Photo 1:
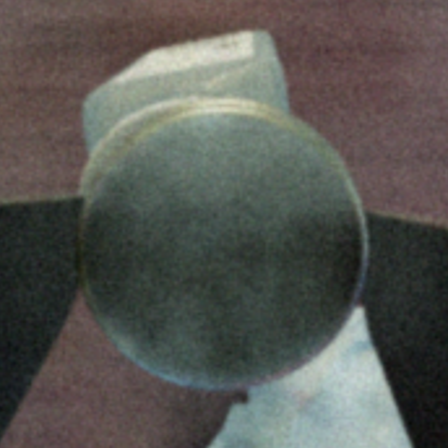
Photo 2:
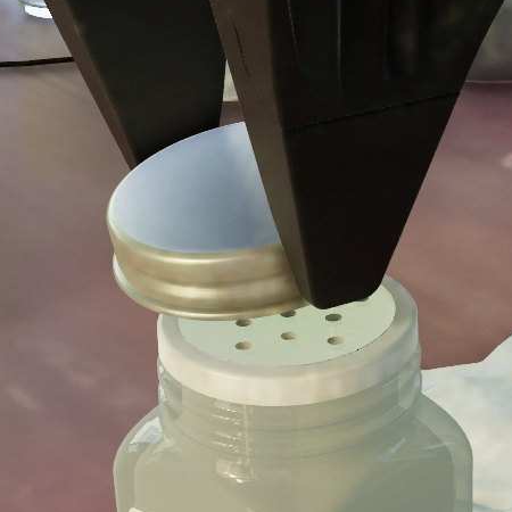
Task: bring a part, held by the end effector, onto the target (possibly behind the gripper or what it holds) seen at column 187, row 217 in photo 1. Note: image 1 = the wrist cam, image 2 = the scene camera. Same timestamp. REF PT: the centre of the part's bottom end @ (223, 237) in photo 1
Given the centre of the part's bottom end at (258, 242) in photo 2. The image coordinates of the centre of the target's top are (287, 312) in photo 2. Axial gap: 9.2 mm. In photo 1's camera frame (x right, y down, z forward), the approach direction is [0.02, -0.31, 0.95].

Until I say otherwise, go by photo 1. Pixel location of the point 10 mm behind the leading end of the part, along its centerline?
(222, 253)
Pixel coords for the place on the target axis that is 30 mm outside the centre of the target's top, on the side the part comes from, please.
(166, 297)
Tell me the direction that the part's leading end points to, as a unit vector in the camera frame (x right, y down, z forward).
[0.00, -0.17, 0.99]
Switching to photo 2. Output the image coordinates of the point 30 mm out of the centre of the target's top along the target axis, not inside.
(278, 128)
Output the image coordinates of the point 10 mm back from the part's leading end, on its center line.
(246, 185)
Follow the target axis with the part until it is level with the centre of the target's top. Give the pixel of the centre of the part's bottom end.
(262, 296)
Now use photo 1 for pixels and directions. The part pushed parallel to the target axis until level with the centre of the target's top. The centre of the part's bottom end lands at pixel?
(225, 217)
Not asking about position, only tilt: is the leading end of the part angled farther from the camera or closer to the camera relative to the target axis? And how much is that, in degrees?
8.8 deg farther
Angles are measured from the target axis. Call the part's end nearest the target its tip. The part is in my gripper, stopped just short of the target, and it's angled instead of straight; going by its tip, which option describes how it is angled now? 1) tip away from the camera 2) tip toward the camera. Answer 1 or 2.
1
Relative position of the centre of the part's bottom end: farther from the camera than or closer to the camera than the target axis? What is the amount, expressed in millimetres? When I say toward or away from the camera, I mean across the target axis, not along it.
1 mm closer
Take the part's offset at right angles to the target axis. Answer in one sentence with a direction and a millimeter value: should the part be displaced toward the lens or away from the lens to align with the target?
It should be displaced 1 mm away from the lens.
